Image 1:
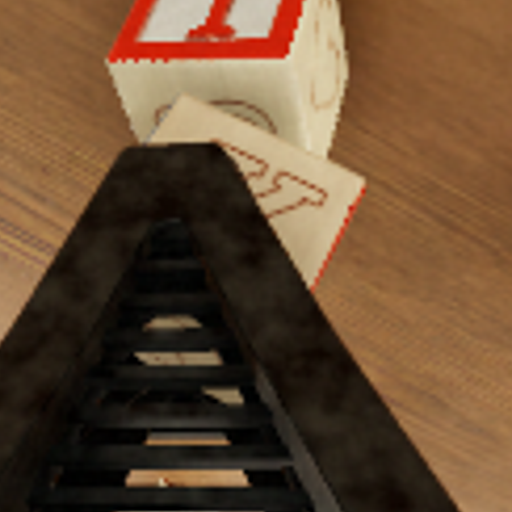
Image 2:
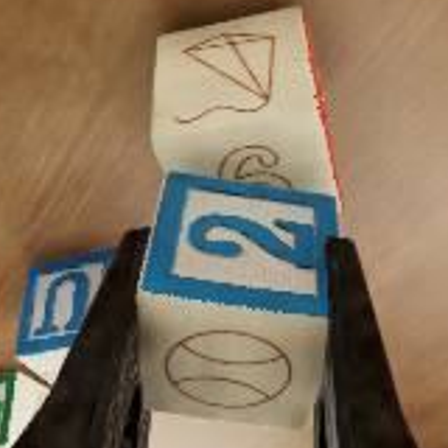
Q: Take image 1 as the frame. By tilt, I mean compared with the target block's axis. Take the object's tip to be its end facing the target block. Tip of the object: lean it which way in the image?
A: Left
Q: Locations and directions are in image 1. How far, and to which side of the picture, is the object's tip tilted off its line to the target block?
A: 11° to the right
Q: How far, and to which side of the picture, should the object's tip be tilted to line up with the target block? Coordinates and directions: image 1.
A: 11° to the left
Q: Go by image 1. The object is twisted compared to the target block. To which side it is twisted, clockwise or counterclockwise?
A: Clockwise
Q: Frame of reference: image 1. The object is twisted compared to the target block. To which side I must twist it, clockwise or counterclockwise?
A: Counterclockwise
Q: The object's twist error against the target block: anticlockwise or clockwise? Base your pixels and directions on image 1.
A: The twist error is clockwise.
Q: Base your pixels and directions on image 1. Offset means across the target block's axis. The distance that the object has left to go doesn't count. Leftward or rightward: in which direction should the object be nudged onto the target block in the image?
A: Leftward
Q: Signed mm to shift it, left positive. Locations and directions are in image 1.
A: 9.5 mm
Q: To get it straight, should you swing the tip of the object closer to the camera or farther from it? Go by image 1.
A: farther
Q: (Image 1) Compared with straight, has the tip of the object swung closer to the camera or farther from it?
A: closer
